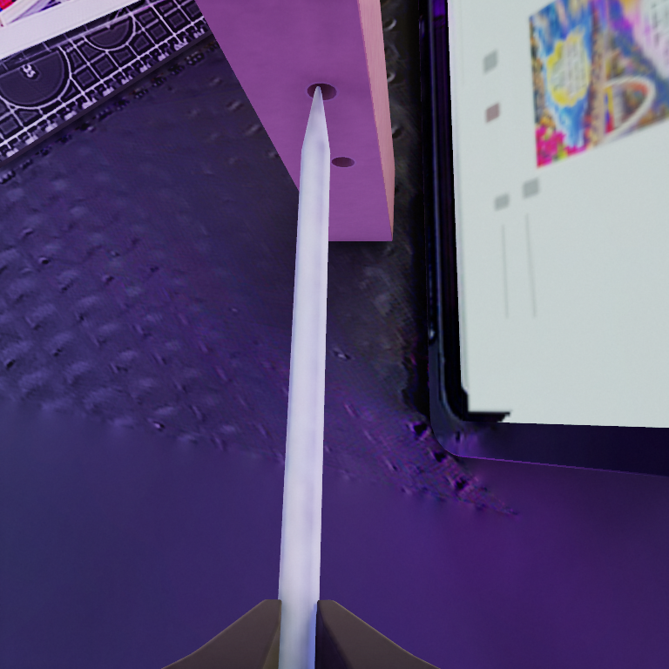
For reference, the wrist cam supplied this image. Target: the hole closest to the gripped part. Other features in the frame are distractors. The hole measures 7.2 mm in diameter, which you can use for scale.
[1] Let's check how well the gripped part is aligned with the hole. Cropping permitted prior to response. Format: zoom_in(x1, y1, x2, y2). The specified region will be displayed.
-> zoom_in(240, 20, 430, 210)
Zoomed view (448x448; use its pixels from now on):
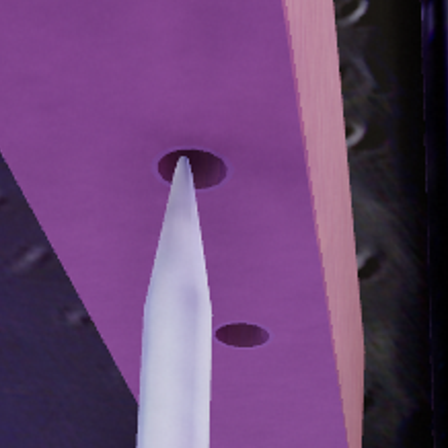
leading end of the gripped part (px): [183, 159]
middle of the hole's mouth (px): [192, 169]
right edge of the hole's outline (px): [227, 172]
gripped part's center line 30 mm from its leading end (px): [174, 417]
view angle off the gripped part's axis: 44°
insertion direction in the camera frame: [0.04, -0.99, 0.12]
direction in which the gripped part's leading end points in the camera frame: [0.02, -0.93, 0.38]
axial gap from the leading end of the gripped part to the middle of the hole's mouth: 1.8 mm
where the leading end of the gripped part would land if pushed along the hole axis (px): [184, 142]
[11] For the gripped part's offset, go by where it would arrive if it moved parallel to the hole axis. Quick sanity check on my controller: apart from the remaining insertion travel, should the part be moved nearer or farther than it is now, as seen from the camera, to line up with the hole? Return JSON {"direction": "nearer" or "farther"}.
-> {"direction": "farther"}
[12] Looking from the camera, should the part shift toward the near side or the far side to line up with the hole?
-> Far side
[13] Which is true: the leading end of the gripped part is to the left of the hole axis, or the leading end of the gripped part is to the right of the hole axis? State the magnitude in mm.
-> left, 0.9 mm
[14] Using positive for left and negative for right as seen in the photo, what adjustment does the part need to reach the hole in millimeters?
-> -0.9 mm
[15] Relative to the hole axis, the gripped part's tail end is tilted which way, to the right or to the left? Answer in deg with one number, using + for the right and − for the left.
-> 1
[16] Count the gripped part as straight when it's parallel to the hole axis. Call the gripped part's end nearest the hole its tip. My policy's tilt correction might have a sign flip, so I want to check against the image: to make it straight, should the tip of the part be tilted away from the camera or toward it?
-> The tip should be tilted toward the camera.
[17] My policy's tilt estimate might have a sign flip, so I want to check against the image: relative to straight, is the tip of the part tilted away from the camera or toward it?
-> The tip is tilted away from the camera.
